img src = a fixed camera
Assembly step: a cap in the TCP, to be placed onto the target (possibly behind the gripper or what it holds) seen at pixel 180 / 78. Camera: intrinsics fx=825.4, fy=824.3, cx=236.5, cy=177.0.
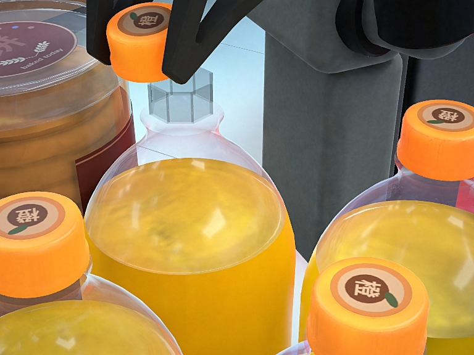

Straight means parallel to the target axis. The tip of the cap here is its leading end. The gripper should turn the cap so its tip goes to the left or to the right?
So the tip goes to the left.
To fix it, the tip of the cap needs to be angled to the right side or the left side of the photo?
It needs to be angled to the left side.
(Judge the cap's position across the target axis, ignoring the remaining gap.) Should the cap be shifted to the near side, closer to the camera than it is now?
Yes
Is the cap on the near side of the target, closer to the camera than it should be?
No
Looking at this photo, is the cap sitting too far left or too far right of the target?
It's sitting too far left.
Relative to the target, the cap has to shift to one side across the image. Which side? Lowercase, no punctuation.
right
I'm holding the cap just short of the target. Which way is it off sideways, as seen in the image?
Left.
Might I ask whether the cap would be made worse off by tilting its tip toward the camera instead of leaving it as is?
No
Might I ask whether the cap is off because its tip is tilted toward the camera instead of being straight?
No
